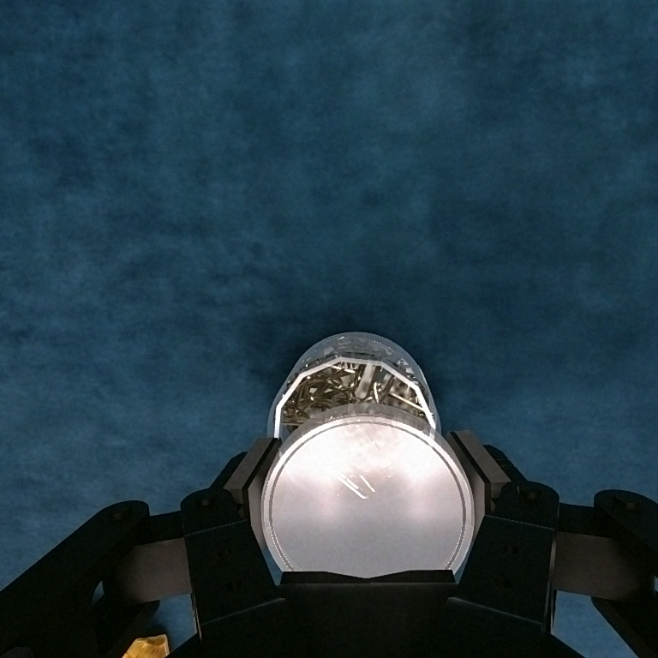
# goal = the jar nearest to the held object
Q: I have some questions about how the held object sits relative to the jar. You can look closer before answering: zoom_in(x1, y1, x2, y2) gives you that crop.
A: zoom_in(160, 248, 570, 658)
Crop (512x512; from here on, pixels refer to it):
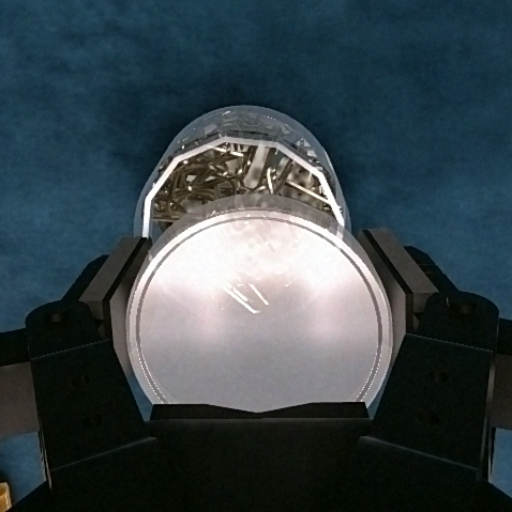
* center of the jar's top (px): (241, 234)
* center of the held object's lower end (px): (256, 315)
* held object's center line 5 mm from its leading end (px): (257, 326)
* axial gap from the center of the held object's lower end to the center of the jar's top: 0.015 m
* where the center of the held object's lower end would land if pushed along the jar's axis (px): (257, 284)
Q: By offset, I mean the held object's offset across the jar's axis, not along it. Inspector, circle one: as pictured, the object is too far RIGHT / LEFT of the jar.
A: Right
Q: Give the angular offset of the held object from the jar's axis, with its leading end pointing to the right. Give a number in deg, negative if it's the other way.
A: -1
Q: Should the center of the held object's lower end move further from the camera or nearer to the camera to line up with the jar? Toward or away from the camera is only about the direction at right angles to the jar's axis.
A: nearer
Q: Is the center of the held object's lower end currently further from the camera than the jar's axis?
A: yes
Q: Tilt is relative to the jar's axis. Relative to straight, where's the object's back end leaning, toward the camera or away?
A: It's leaning toward the camera.
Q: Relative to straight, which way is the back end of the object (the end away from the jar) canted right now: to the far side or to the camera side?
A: Camera side
